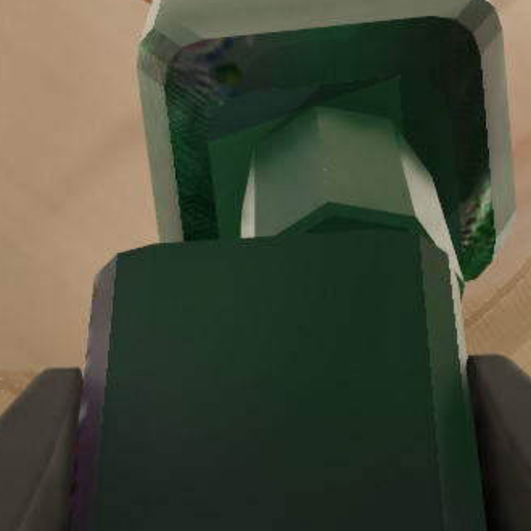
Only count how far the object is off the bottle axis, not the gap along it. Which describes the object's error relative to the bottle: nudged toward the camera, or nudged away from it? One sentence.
It's nudged toward the camera.
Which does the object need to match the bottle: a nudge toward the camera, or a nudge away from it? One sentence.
It needs a nudge away from the camera.
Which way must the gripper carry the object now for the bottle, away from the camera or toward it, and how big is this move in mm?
Away from the camera, 9.3 mm.
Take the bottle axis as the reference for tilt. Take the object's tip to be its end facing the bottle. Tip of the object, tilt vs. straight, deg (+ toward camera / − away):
14°
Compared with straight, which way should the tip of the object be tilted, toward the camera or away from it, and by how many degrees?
Away from the camera, 14°
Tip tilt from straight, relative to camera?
14° toward the camera.
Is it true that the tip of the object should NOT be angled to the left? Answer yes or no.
no
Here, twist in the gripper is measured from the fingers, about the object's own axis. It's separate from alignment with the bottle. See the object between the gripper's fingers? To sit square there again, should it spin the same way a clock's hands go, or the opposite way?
It should spin the same way as a clock's hands, by 4°.
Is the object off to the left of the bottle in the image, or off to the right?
It's off to the left.
